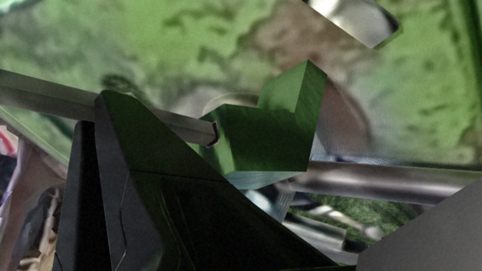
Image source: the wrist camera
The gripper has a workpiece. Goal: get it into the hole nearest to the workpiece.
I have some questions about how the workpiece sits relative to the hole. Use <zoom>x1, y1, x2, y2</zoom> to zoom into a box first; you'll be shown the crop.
<zoom>160, 80, 260, 180</zoom>
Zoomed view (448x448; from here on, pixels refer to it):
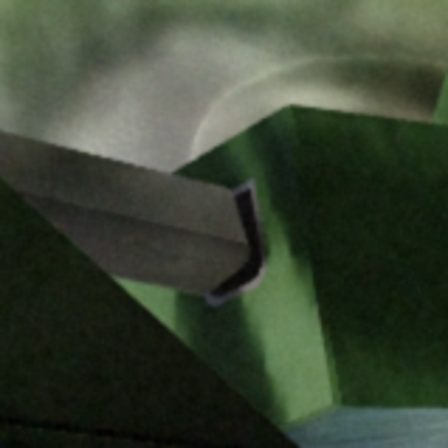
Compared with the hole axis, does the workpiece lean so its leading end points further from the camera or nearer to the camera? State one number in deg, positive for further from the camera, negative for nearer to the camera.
5
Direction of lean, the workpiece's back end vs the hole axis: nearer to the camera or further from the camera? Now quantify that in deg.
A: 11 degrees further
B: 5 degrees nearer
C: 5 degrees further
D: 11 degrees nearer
B
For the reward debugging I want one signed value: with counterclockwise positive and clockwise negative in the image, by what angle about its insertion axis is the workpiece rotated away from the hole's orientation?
14°
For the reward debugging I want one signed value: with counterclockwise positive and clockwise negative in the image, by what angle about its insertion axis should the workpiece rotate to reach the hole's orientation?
-14°
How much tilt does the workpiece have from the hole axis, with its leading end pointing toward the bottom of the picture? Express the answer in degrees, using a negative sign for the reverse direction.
6
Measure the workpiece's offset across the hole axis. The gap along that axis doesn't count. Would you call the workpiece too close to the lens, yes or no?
Yes
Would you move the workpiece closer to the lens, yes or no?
No
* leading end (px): [222, 247]
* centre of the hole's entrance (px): [229, 245]
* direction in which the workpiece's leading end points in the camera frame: [0.68, 0.16, 0.71]
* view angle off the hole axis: 53 degrees
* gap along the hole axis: 1.9 mm
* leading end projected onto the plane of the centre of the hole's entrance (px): [244, 248]
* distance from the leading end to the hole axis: 1.8 mm
